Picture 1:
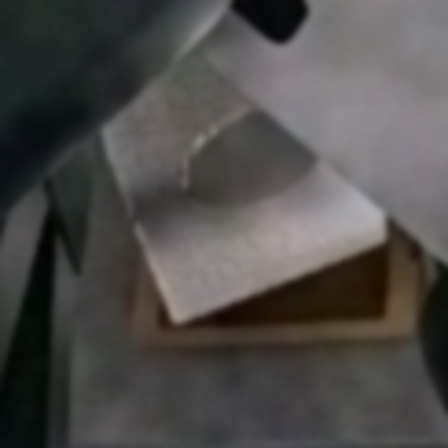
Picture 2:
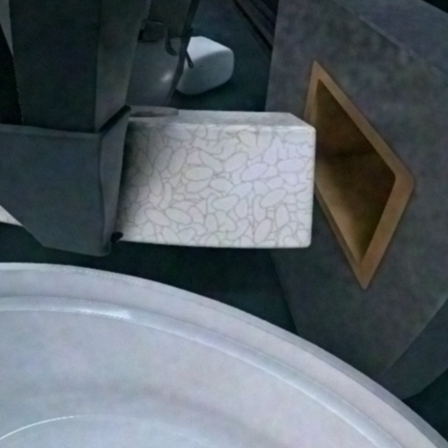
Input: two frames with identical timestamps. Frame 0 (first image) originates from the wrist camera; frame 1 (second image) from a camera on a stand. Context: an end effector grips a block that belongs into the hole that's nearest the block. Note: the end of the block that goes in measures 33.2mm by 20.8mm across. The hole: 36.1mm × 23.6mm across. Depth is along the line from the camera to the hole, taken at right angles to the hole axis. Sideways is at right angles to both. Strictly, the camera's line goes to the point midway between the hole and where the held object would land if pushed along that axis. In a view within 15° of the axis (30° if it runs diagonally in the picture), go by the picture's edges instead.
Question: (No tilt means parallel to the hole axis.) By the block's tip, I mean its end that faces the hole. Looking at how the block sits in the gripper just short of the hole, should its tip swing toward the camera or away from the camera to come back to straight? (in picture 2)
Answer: Its tip should swing 11° away from the camera.
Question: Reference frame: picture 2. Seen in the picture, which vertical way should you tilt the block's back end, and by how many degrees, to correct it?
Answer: Down, 5°
